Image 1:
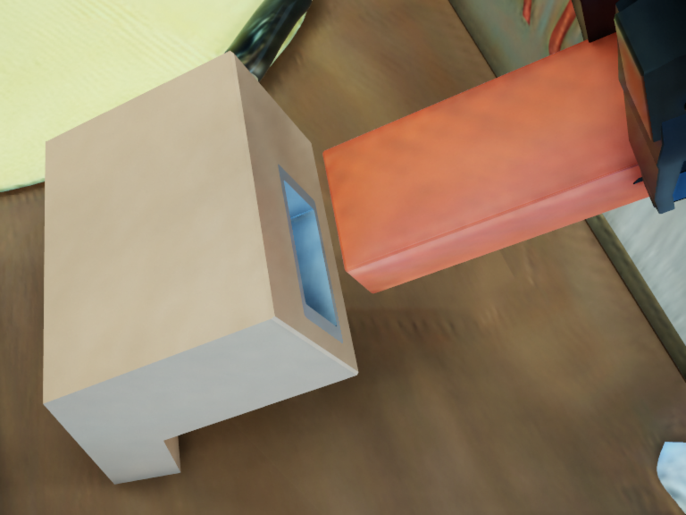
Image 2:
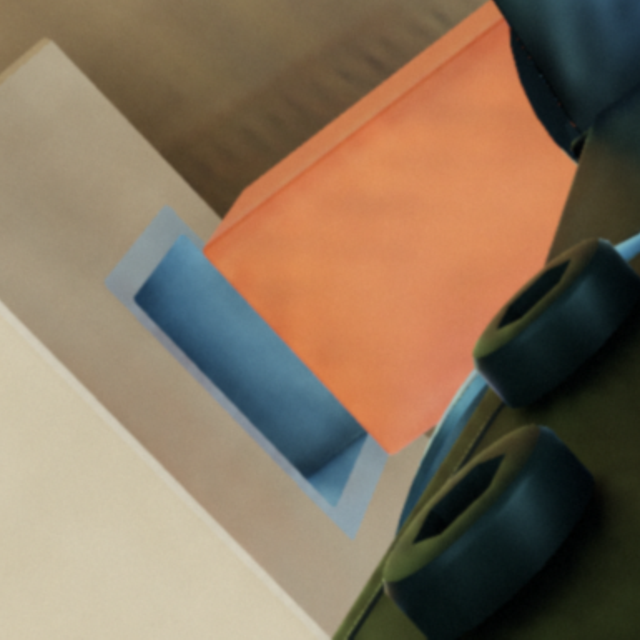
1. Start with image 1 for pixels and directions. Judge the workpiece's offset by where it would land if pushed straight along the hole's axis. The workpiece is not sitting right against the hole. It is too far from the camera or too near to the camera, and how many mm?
Too near to the camera, by 3 mm.
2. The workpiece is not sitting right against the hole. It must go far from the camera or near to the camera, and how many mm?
Far from the camera, by 3 mm.
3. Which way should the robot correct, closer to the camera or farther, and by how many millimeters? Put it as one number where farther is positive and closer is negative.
+3 mm
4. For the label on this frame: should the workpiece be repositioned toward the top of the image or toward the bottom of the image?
Bottom
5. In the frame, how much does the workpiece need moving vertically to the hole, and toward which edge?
3 mm, toward the bottom edge
